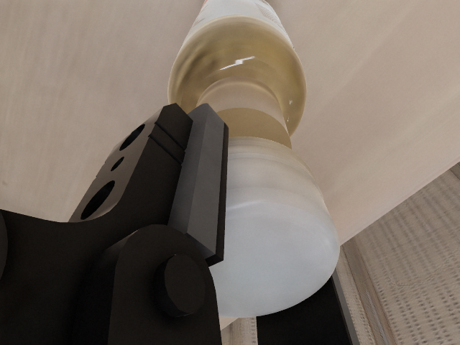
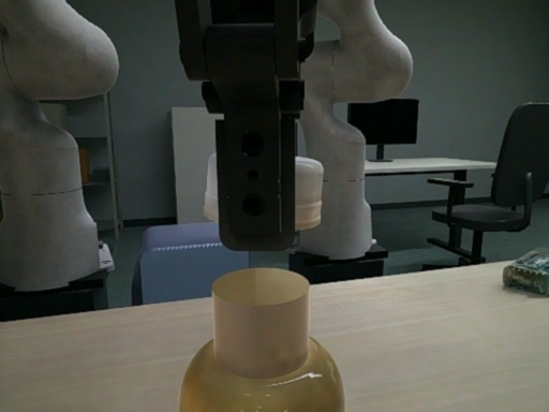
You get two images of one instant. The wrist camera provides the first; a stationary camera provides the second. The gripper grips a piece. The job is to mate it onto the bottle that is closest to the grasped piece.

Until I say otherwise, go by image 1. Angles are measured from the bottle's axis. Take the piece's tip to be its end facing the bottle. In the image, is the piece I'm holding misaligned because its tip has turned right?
No
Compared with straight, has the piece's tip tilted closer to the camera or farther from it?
Farther from the camera.
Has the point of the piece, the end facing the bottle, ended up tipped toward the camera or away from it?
Away from it
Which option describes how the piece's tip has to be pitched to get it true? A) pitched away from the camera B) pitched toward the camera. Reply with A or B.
B
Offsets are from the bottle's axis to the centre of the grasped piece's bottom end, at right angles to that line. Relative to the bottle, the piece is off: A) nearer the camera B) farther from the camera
A
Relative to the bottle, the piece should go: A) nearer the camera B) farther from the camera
B
